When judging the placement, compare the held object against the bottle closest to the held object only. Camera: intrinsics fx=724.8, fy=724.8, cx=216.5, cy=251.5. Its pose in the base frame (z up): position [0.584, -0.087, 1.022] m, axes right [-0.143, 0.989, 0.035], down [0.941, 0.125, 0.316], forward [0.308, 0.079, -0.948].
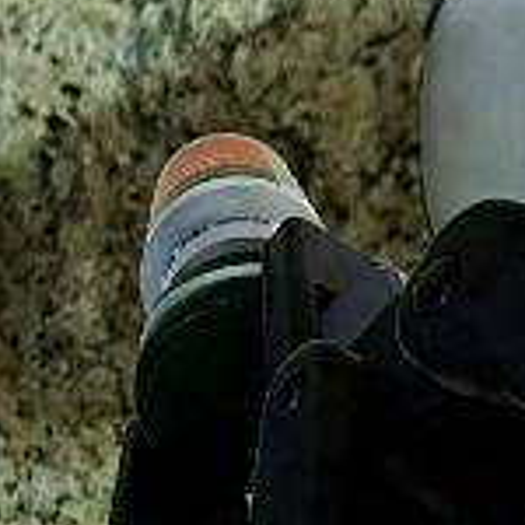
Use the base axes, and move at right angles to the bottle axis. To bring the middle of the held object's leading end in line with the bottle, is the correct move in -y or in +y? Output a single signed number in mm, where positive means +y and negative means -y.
2.3

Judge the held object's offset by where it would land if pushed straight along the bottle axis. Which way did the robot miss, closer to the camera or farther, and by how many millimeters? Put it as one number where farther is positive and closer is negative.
-10.5 mm

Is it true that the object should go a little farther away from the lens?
Yes

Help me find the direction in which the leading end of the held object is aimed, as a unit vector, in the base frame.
[-0.19, 0.05, -0.98]

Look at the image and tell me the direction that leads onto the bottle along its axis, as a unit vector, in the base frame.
[0.00, 0.00, -1.00]

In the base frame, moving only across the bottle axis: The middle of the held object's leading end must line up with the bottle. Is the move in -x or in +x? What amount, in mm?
+x, 10.3 mm

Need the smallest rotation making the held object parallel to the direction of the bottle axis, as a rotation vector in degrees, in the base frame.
[-3, -11, 0]

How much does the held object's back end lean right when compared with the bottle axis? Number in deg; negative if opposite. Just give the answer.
-6.3

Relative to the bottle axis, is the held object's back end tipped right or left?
left

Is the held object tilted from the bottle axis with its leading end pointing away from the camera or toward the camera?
toward
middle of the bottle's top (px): (245, 316)
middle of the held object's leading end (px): (258, 351)
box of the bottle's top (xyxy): [163, 237, 328, 389]
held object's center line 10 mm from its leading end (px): (259, 389)
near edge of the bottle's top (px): (230, 237)
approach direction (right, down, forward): [-0.04, -0.32, 0.95]
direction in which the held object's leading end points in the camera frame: [0.04, -0.48, 0.87]
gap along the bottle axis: 39.0 mm
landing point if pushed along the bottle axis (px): (242, 272)
